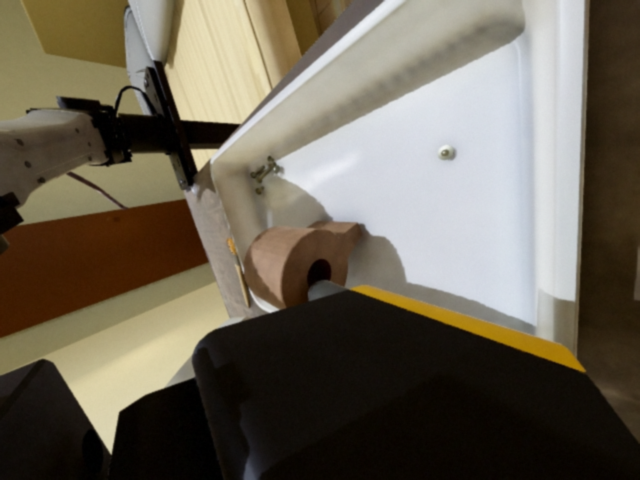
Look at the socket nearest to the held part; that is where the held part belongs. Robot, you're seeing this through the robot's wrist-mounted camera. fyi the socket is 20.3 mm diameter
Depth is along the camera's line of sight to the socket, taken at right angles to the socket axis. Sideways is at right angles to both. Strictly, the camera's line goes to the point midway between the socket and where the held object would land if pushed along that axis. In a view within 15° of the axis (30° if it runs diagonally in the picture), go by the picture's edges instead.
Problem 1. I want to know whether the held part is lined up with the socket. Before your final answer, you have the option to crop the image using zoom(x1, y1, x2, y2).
zoom(270, 250, 370, 350)
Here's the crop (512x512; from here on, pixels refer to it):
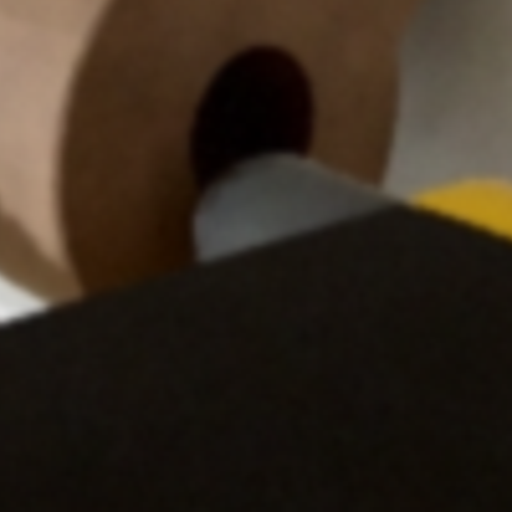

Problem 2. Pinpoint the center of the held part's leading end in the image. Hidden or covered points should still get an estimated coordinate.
x=239, y=212

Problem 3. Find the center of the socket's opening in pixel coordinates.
x=255, y=131

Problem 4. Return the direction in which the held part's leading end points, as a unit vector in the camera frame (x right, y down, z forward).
[-0.52, -0.12, 0.84]

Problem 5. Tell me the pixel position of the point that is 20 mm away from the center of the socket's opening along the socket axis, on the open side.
x=393, y=174

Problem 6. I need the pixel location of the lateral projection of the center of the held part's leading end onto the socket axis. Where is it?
x=263, y=134

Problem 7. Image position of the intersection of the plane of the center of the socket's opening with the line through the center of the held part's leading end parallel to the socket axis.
x=231, y=209

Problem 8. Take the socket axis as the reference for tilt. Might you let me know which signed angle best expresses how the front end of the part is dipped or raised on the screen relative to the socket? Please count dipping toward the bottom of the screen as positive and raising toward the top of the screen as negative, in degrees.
-7°

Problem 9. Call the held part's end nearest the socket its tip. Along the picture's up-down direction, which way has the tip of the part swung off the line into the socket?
Upward

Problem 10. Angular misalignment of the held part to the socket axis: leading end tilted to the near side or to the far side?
far side

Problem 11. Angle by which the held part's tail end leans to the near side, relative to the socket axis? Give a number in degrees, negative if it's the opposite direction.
+12
